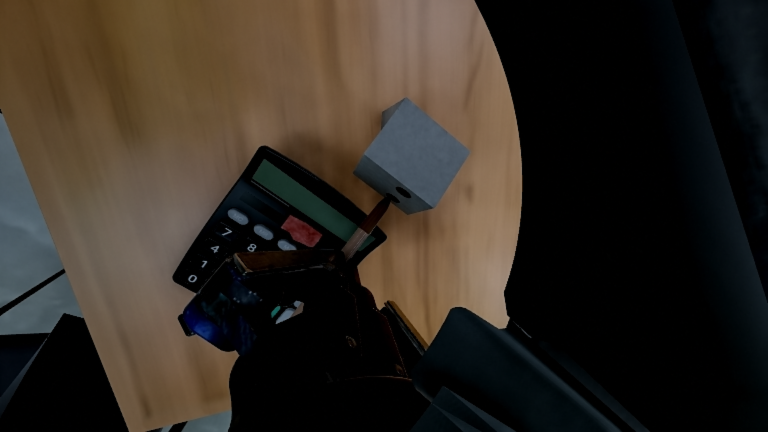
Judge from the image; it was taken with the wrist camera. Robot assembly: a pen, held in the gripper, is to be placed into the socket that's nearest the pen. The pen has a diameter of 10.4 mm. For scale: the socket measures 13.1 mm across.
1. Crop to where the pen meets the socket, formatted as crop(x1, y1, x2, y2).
crop(340, 150, 440, 250)
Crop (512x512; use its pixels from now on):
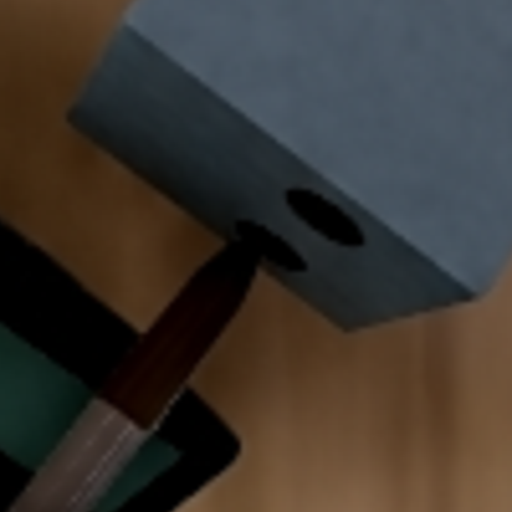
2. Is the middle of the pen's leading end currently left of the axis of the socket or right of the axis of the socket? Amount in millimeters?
left, 2.5 mm
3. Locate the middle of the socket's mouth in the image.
(270, 246)
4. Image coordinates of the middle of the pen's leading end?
(257, 237)
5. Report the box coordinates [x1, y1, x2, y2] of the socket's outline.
[235, 219, 305, 271]
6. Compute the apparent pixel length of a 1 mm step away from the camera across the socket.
1.9
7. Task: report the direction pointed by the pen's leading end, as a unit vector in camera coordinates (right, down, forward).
[0.60, -0.79, 0.16]
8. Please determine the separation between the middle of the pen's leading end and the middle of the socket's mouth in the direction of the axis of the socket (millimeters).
0.8 mm
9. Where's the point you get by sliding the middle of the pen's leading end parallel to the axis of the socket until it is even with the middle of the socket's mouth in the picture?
(260, 232)
